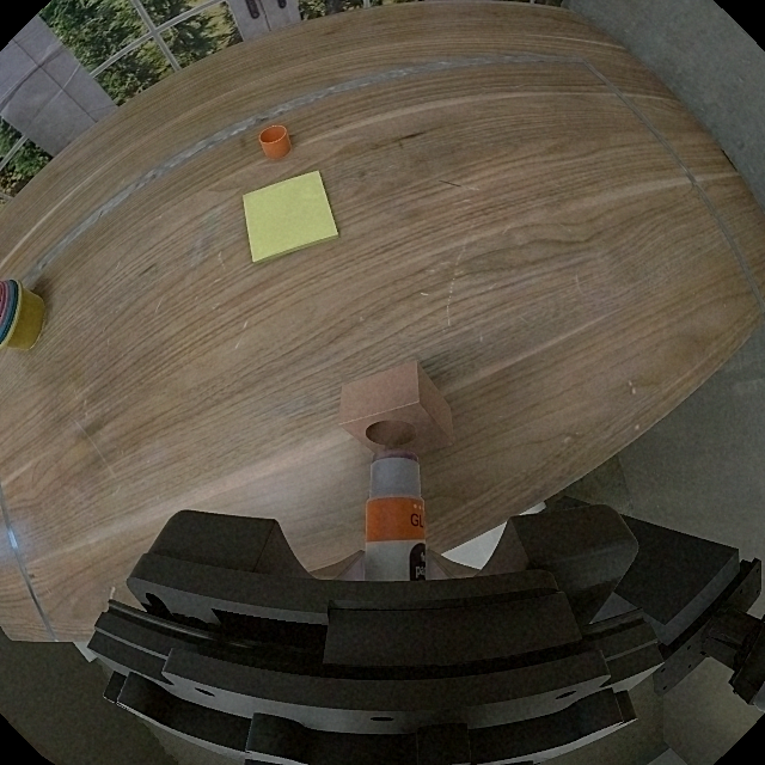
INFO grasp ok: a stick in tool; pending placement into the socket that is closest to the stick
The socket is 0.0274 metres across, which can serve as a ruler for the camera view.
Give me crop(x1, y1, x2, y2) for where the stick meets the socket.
crop(210, 350, 490, 630)
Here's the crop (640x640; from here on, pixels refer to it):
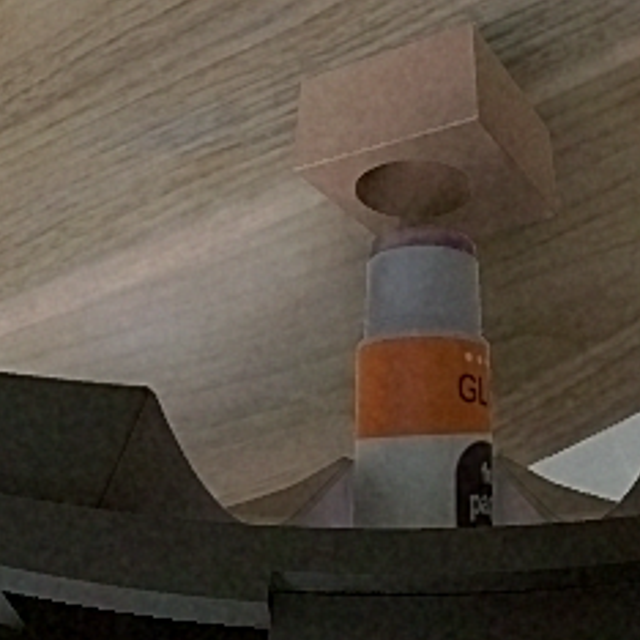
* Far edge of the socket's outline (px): x=414, y=218
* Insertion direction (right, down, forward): [0.02, -0.79, 0.61]
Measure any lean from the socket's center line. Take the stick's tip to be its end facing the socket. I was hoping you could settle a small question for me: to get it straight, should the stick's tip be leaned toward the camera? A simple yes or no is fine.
No
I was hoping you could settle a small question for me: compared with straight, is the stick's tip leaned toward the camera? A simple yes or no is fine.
Yes
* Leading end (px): x=421, y=241
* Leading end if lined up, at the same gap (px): x=414, y=241
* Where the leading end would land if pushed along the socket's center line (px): x=421, y=191
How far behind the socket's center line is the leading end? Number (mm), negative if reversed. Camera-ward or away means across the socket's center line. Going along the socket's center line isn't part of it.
0.0
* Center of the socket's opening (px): x=414, y=191
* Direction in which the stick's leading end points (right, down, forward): [0.01, -0.83, 0.57]
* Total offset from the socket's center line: 1.7 mm
